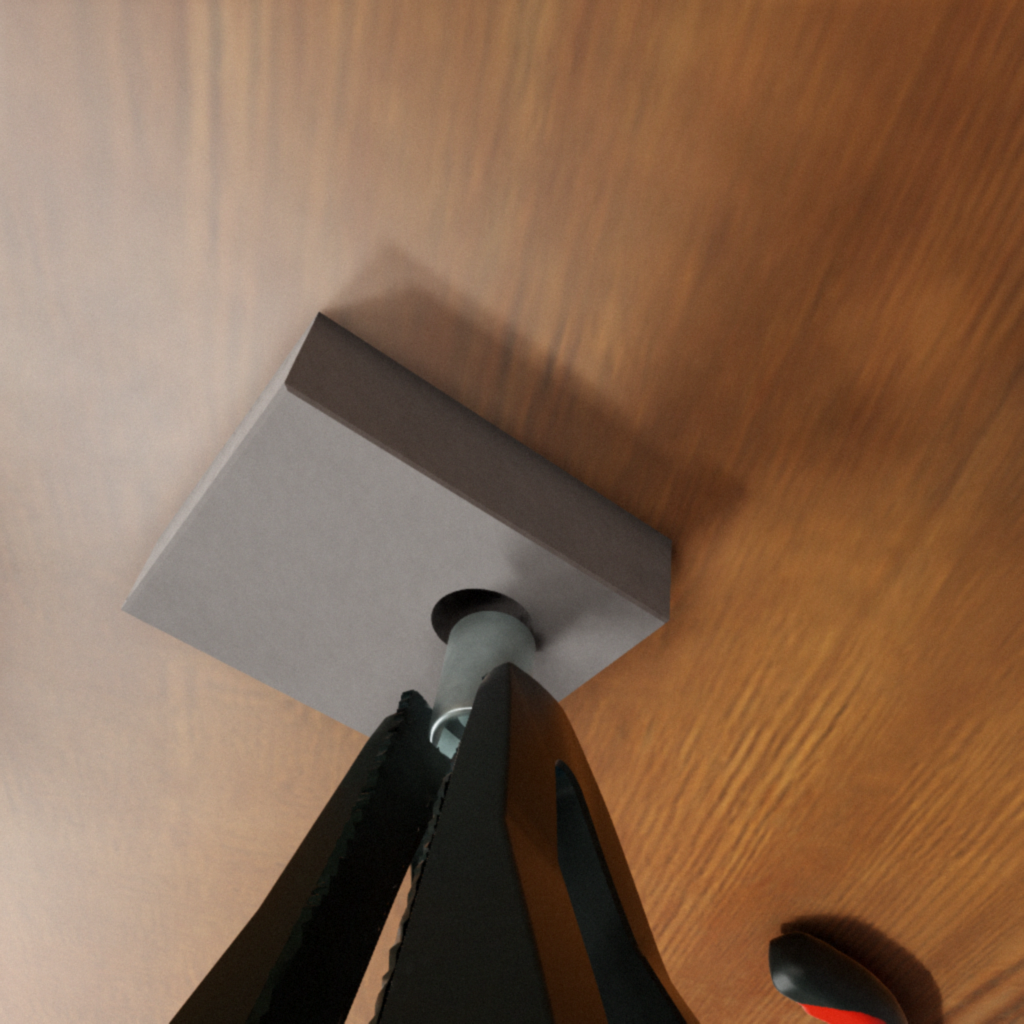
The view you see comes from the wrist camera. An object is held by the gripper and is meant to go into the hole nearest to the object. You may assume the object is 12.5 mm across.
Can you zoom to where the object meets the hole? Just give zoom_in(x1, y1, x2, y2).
zoom_in(350, 480, 600, 730)
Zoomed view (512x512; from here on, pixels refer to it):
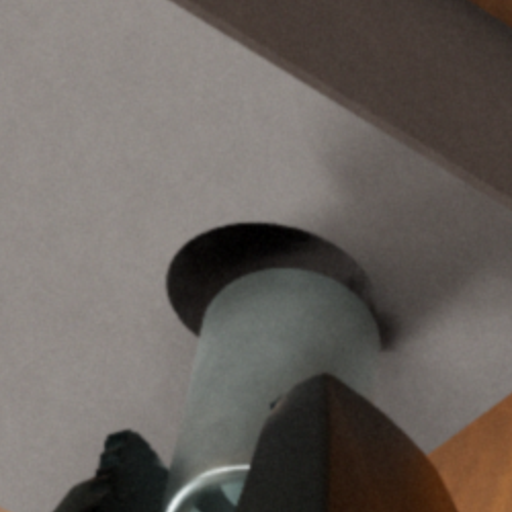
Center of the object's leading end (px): (291, 335)
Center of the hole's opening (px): (271, 296)
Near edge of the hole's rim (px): (284, 225)
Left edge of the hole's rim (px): (166, 276)
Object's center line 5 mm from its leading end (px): (283, 381)
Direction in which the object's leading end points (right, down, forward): [0.09, -0.51, 0.85]
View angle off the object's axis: 39°
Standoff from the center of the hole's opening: 2 mm
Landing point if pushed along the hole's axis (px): (295, 316)
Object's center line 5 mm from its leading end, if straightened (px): (281, 391)
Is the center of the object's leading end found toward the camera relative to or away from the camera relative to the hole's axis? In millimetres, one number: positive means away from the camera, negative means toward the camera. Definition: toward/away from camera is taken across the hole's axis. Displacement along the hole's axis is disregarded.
2
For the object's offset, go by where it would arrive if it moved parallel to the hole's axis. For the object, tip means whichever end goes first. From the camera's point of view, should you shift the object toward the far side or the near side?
The near side
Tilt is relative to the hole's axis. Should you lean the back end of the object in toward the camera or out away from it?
away
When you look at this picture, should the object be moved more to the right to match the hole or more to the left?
left
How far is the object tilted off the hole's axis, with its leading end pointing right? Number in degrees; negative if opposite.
-1
